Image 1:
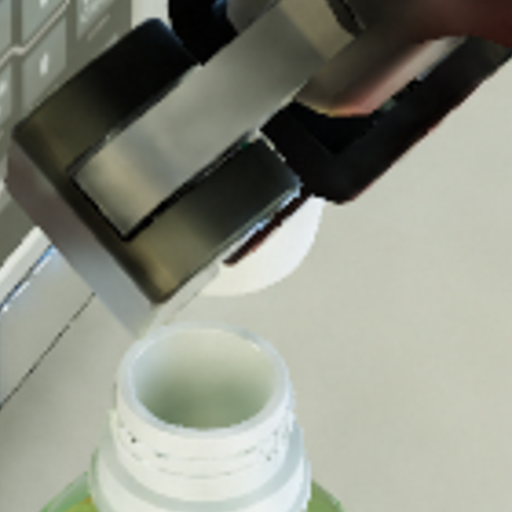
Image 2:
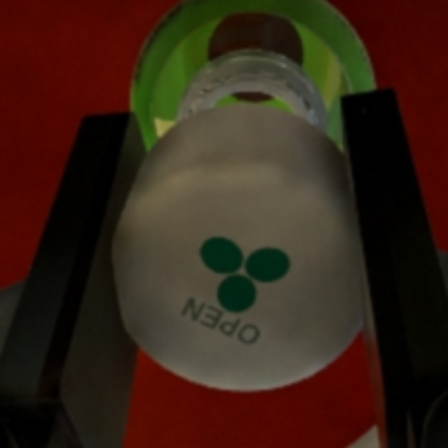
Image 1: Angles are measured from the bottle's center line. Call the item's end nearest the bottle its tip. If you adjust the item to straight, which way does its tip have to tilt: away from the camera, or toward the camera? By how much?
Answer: Toward the camera, 11 degrees
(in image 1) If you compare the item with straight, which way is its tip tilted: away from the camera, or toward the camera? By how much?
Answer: Away from the camera, 11 degrees
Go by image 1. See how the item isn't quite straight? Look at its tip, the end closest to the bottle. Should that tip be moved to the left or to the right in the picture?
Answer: Right
